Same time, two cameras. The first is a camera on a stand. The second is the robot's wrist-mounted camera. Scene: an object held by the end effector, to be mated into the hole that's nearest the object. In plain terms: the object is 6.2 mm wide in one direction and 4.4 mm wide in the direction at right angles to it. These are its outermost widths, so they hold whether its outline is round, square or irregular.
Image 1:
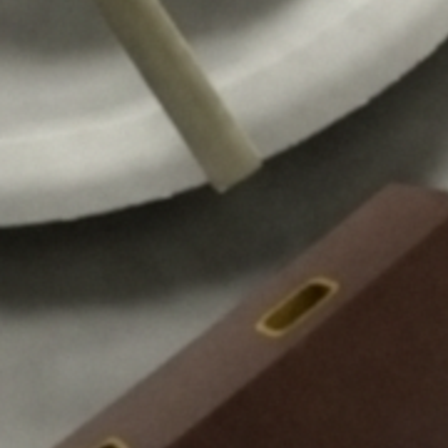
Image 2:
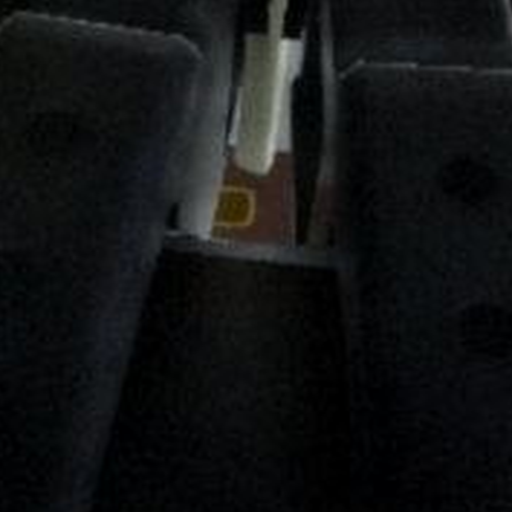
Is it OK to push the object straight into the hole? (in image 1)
Not yet. Twist the object 23° counterclockwise, as seen from its back end. Move the object 2.8 mm left and 4.0 mm to the near side. Then push it straight in.
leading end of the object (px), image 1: (239, 175)
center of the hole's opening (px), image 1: (297, 306)
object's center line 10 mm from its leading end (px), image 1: (192, 103)
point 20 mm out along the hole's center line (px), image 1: (204, 165)
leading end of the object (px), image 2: (253, 160)
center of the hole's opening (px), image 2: (227, 206)
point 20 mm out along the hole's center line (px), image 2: (231, 165)
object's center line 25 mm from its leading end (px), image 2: (260, 98)
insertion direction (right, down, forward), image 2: [-0.09, 0.44, 0.89]
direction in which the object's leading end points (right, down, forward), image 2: [-0.08, 0.45, 0.89]
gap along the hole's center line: 15.7 mm
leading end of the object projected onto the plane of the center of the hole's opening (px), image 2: (248, 192)
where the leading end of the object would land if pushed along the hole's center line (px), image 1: (310, 282)
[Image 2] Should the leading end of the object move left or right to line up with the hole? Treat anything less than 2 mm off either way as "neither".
left
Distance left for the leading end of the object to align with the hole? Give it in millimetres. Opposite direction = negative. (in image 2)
3.6
